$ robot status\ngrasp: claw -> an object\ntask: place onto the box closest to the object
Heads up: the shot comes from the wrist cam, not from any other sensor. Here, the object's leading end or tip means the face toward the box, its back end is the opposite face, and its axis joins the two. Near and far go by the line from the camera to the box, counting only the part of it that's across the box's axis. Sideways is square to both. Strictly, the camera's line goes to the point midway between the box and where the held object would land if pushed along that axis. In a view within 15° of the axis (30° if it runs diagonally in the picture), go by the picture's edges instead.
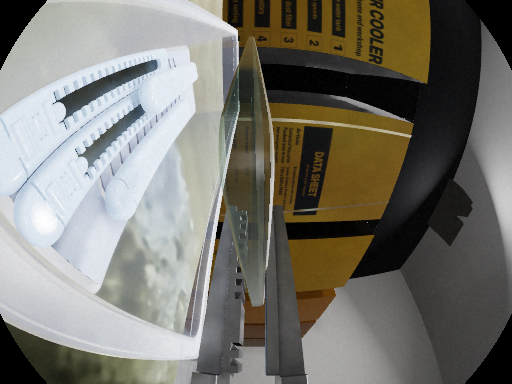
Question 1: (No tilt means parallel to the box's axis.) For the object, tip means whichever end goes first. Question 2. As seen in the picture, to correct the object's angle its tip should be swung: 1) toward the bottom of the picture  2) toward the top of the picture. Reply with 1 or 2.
2
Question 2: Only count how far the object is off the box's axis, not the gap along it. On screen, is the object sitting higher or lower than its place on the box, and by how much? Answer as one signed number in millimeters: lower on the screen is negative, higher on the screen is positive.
-8.5 mm
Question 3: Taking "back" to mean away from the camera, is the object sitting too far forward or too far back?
too far back
